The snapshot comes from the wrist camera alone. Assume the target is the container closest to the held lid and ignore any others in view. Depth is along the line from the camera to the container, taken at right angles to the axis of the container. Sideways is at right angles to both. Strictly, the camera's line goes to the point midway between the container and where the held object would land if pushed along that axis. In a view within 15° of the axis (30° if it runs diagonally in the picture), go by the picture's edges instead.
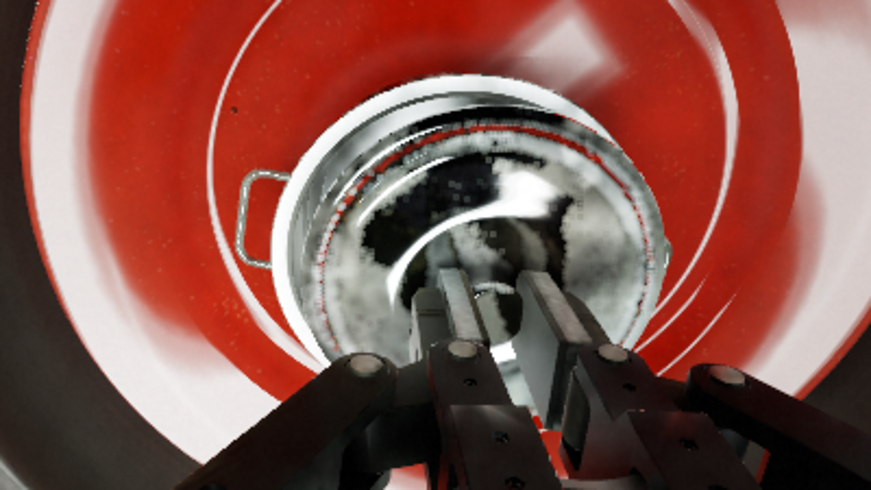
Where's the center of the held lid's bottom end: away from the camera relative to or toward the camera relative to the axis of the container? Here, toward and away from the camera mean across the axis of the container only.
away
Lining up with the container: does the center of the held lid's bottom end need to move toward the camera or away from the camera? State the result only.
toward
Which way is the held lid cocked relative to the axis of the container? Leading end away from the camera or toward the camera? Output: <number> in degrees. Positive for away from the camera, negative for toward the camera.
0
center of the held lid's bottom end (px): (479, 282)
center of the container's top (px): (456, 262)
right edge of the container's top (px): (646, 203)
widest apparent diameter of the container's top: 381 px
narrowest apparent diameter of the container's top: 334 px
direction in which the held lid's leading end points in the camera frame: [0.02, -0.42, 0.91]
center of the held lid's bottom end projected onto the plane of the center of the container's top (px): (478, 279)
